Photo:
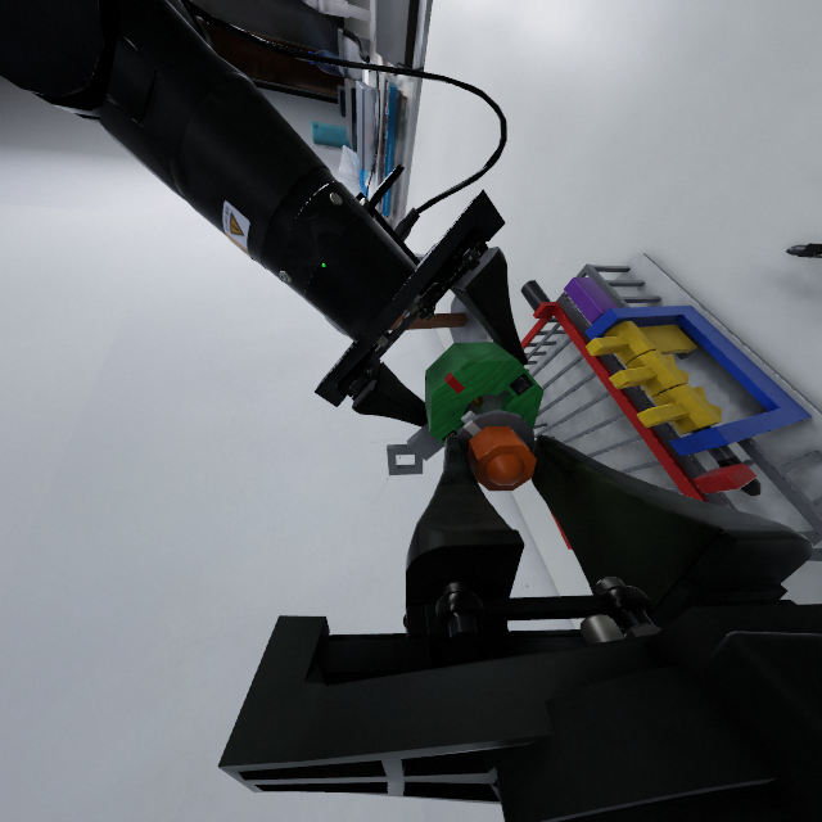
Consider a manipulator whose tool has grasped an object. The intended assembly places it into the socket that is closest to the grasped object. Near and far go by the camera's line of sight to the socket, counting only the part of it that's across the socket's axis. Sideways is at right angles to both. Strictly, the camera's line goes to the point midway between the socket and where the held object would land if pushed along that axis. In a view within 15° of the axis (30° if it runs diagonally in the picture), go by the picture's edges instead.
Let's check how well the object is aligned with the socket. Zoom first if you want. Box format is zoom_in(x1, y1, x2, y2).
zoom_in(390, 370, 560, 540)
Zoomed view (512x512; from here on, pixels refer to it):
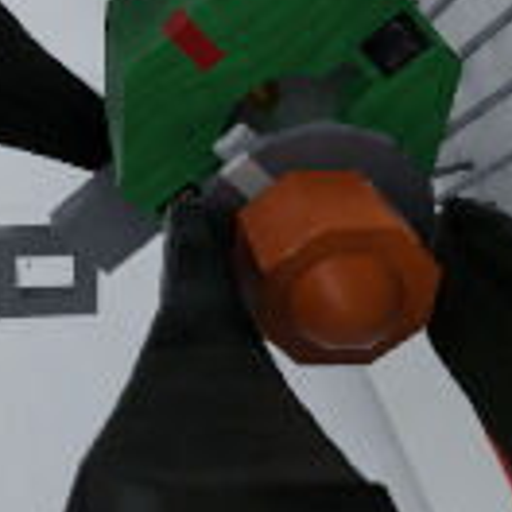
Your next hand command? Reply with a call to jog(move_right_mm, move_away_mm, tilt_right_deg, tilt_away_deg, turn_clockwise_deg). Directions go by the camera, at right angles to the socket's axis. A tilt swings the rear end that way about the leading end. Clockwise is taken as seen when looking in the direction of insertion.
jog(5.3, -1.5, 0, 4, 0)
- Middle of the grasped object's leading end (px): [286, 188]
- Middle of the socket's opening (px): [285, 131]
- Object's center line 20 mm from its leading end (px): [320, 252]
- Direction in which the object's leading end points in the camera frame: [0.00, -0.44, 0.90]
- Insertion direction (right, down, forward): [-0.04, -0.49, 0.87]
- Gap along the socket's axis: 14.0 mm
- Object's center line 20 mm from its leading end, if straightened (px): [324, 258]
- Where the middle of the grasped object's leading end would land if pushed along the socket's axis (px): [265, 149]
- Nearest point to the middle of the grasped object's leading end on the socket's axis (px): [309, 169]
